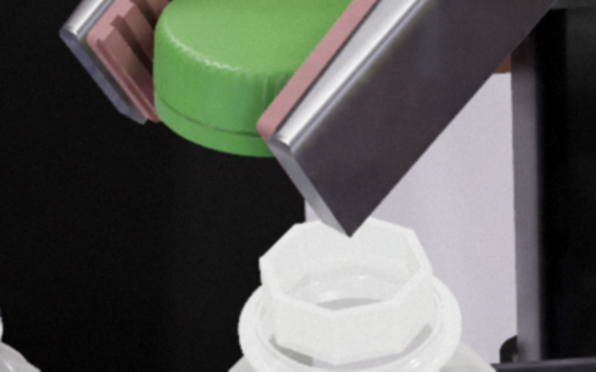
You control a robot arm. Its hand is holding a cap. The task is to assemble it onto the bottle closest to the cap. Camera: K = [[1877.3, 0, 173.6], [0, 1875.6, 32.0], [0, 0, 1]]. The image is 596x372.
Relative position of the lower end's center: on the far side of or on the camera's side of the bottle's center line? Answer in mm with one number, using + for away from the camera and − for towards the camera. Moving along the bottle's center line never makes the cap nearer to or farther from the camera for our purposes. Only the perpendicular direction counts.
-3
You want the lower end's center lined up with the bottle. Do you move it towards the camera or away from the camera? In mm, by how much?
3 mm away
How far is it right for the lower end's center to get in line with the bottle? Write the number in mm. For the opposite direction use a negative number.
+8
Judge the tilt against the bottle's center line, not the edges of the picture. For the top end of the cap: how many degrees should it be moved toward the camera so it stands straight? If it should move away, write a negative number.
+3°
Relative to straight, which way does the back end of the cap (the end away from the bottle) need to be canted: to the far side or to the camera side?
Camera side
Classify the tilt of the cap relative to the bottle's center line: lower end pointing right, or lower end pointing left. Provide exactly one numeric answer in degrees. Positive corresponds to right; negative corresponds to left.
-6
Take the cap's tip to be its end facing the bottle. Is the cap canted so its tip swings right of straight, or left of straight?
Left
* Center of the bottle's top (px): (344,263)
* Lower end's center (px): (266,100)
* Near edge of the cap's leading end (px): (270,157)
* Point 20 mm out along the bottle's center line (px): (334,142)
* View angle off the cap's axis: 62°
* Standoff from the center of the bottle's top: 29 mm
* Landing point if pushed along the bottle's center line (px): (284,280)
